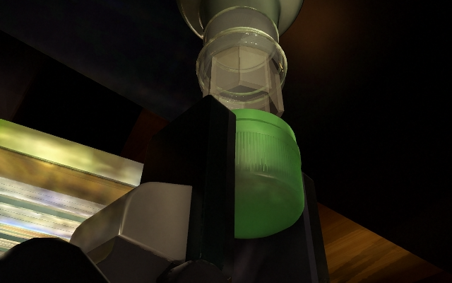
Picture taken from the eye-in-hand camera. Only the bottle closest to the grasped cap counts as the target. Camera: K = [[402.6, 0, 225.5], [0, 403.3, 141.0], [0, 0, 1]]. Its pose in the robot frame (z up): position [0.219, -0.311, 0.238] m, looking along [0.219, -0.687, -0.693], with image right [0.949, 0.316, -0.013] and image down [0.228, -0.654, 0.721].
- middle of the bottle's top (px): [242, 113]
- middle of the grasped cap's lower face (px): [244, 146]
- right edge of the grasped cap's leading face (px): [296, 145]
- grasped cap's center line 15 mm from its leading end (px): [245, 197]
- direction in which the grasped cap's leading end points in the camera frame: [0.02, -0.74, 0.68]
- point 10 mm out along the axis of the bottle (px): [243, 141]
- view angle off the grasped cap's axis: 48 degrees

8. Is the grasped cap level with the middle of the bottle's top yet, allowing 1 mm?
no
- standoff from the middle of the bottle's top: 8.5 mm
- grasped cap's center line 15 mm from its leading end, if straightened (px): [245, 196]
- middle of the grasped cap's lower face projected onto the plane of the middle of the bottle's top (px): [243, 121]

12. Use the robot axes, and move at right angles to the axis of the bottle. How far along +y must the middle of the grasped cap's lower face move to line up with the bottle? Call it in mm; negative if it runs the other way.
+2.8

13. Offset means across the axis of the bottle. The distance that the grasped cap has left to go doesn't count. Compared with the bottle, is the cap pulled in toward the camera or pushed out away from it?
Pushed out

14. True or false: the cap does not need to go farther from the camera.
True

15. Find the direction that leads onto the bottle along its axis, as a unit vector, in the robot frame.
[0.00, 0.00, -1.00]

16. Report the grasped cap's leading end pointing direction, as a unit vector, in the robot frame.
[0.00, 0.02, -1.00]
